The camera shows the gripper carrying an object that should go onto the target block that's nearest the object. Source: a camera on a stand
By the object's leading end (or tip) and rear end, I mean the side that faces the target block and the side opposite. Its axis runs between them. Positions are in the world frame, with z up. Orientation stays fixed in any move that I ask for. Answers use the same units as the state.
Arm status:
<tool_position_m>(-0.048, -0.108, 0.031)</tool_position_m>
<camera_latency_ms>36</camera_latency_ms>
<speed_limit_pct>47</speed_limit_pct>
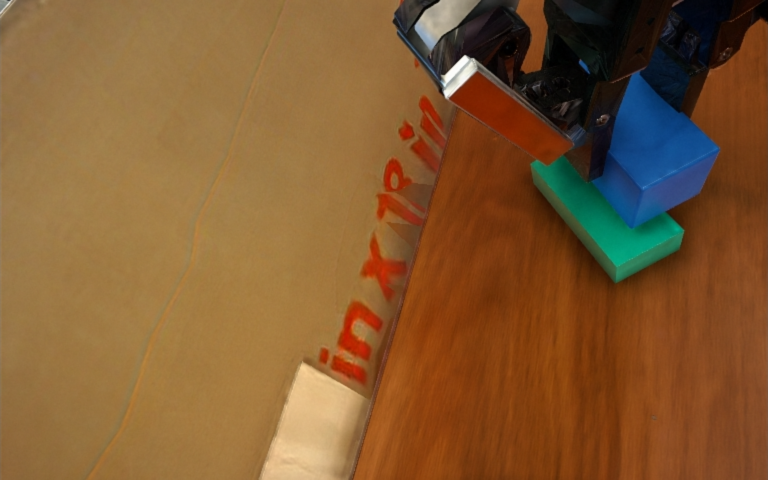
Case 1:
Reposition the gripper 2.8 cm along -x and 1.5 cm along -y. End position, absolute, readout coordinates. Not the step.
(-0.076, -0.123, 0.031)
